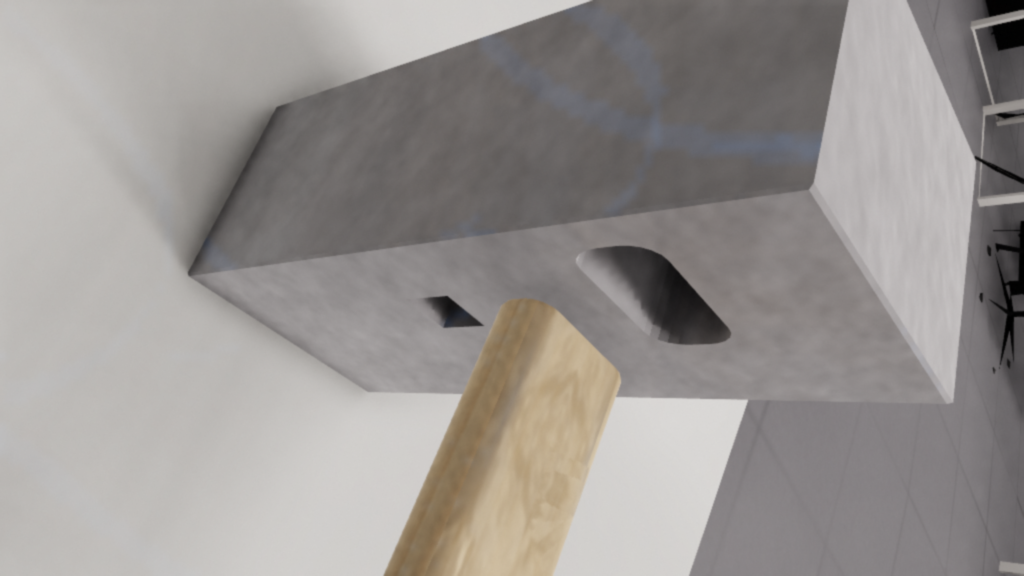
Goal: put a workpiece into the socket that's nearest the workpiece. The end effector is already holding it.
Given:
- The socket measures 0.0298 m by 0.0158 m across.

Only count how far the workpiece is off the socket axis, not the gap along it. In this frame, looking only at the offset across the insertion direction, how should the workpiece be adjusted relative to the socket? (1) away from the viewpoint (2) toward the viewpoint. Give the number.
2
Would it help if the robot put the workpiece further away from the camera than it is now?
No
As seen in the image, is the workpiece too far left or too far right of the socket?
Too far left
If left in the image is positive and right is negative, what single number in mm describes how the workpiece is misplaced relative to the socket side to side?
+11.6 mm
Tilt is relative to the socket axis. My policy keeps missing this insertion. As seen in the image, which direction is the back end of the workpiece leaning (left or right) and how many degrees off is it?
Left, 4 degrees
